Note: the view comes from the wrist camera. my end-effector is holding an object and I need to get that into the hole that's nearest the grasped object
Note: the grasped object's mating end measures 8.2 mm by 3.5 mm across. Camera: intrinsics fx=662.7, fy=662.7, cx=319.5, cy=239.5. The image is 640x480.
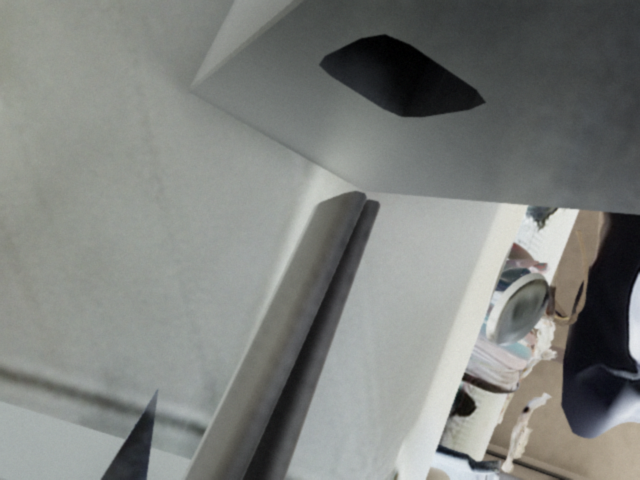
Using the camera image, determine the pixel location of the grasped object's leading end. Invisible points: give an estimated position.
[345, 205]

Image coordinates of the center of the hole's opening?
[394, 81]

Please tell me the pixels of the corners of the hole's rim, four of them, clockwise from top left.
[309, 63], [384, 27], [499, 105], [401, 120]

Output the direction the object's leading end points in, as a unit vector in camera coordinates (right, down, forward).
[0.37, -0.88, 0.28]

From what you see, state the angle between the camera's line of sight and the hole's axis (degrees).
72.0°

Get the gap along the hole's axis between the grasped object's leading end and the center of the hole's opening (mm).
7.6 mm

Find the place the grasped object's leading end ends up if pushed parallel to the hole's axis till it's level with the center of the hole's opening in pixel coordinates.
[389, 117]

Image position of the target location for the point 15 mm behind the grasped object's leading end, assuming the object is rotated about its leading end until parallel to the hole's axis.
[256, 384]

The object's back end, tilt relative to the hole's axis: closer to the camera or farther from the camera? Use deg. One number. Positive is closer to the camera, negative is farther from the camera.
13.0

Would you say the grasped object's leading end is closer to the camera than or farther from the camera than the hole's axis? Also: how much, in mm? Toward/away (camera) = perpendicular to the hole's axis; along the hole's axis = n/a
Farther, 8.2 mm

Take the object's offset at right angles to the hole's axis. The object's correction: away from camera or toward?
Toward the camera.

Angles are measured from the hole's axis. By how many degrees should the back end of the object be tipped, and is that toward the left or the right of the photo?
3.5°, toward the left.

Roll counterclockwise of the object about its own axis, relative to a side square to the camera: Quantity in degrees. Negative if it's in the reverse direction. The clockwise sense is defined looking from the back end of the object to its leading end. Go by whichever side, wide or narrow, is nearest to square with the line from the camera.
-21.4
